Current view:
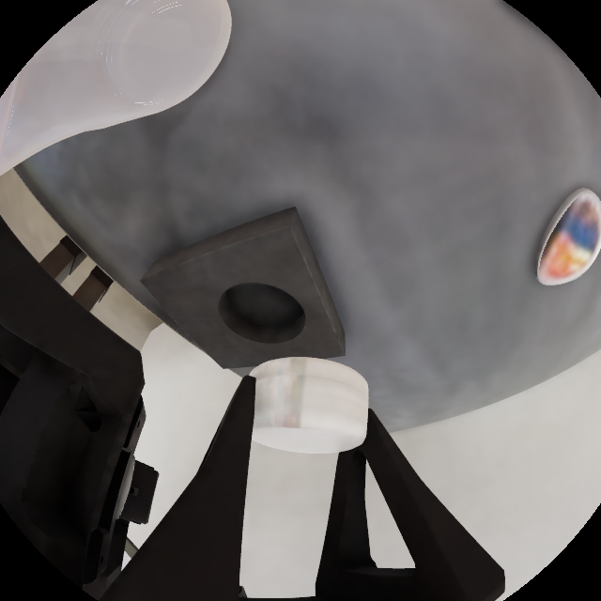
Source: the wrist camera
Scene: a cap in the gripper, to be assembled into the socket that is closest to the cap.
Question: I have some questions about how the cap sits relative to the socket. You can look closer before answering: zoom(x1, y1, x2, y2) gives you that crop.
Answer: zoom(100, 170, 440, 510)
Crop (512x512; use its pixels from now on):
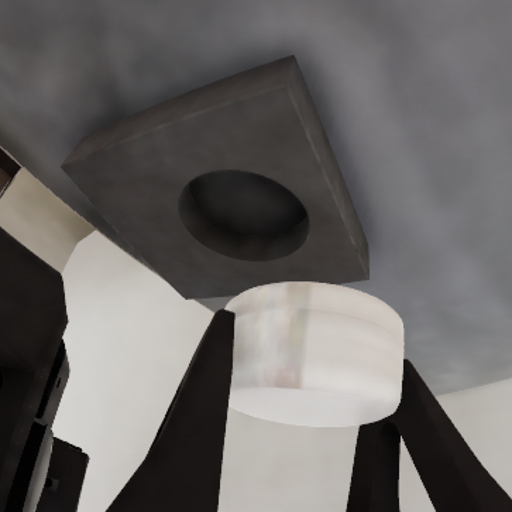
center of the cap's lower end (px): [313, 326]
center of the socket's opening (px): [242, 221]
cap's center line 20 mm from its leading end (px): [304, 409]
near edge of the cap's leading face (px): [332, 280]
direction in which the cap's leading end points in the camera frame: [0.10, -0.70, 0.71]
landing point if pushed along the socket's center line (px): [321, 209]
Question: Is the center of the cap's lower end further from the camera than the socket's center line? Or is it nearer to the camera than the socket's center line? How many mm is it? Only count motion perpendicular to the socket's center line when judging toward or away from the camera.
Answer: nearer, 12 mm
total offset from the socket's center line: 26 mm
